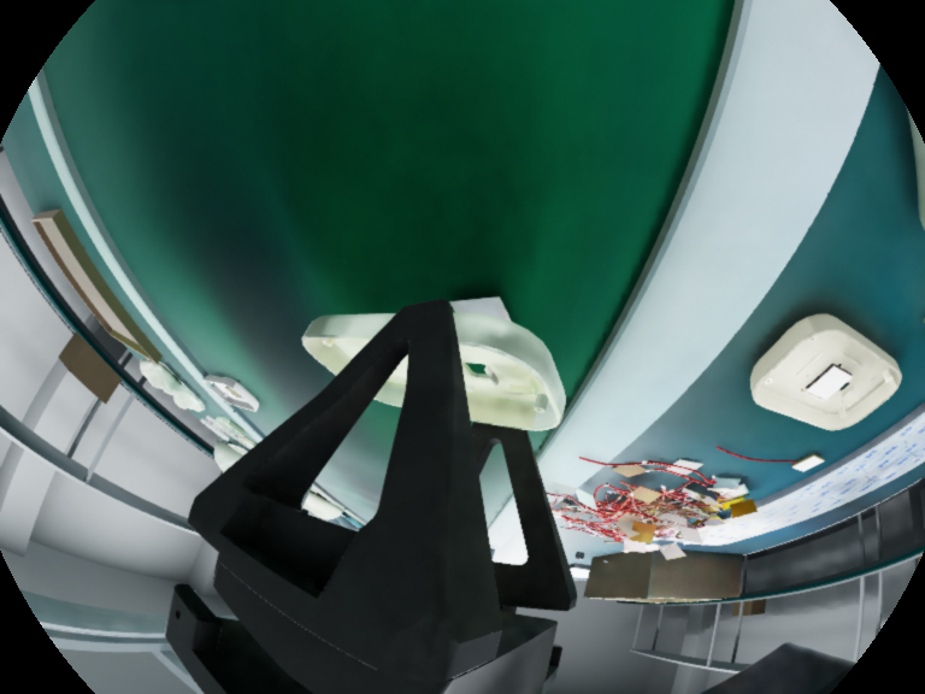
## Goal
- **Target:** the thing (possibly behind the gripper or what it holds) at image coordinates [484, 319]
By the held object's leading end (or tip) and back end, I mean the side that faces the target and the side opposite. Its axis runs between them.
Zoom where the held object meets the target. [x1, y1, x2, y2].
[180, 50, 610, 480]
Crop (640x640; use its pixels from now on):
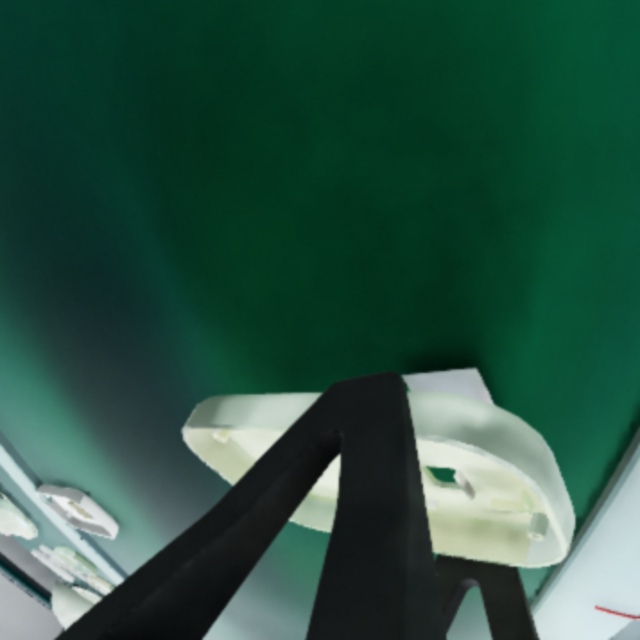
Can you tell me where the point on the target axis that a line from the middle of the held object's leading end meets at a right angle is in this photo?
[425, 484]
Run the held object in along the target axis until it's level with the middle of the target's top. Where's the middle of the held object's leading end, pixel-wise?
[404, 378]
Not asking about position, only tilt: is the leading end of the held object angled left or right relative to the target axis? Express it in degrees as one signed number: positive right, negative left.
0
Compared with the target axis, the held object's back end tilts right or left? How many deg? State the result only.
0°
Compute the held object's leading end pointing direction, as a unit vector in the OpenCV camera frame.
[0.33, -0.83, 0.46]
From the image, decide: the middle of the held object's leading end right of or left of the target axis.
left
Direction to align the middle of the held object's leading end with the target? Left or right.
right
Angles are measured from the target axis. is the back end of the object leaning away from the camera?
yes
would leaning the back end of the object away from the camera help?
no
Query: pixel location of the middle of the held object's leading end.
[368, 458]
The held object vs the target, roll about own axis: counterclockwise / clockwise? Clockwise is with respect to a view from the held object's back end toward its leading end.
clockwise
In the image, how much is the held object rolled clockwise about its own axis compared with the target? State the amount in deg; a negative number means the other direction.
2
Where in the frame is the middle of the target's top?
[454, 402]
